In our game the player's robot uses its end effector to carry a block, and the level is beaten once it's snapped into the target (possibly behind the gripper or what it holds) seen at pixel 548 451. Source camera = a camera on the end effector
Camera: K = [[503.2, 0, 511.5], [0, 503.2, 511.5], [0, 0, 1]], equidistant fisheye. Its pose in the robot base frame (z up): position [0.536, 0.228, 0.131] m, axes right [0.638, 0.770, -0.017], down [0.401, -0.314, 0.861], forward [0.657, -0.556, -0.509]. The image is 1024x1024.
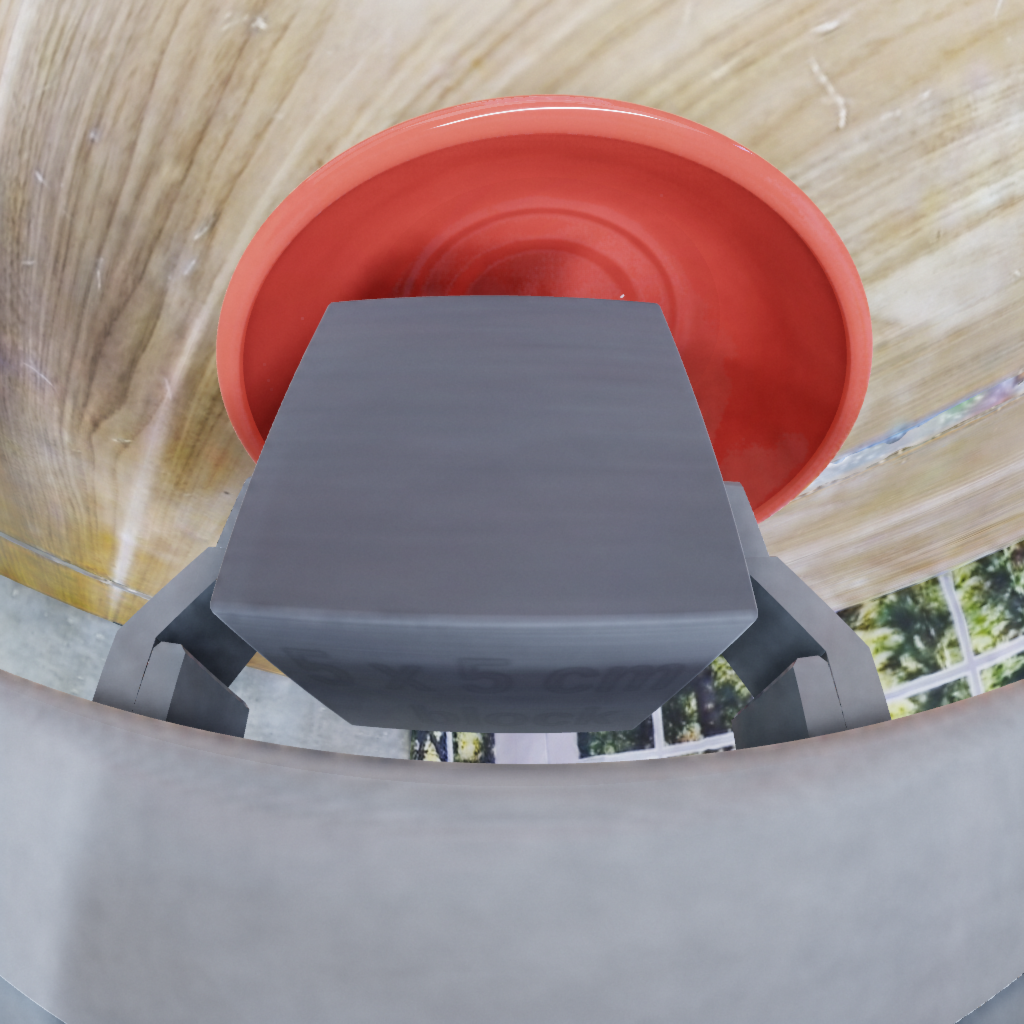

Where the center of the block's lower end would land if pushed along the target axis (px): [496, 374]

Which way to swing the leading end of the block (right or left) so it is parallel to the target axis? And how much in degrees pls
Right, 1°

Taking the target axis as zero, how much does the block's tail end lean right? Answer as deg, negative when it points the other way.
1

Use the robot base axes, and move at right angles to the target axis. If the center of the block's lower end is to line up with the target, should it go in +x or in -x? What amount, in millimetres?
+x, 28 mm
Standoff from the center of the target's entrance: 11 mm
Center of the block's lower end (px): [494, 415]

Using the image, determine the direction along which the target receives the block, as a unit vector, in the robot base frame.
[0.00, 0.00, -1.00]

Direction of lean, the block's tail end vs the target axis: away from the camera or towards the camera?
Towards

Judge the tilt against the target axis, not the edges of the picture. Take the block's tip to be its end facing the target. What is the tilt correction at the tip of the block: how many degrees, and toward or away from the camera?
5° toward the camera

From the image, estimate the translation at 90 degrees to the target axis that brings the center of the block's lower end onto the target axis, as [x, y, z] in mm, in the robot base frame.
[27.6, -7.2, 0.0]

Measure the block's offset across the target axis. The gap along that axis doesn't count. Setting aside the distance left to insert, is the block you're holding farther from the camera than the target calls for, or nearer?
Nearer

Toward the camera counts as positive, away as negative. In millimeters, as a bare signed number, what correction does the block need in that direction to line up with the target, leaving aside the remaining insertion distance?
-26
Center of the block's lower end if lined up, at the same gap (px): [549, 489]
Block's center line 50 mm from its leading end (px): [486, 676]

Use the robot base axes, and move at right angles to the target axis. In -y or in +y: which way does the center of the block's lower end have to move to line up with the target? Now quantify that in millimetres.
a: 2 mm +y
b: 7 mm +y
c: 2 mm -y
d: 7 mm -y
d

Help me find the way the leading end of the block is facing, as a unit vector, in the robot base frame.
[0.05, -0.06, -1.00]
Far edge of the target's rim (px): [539, 575]
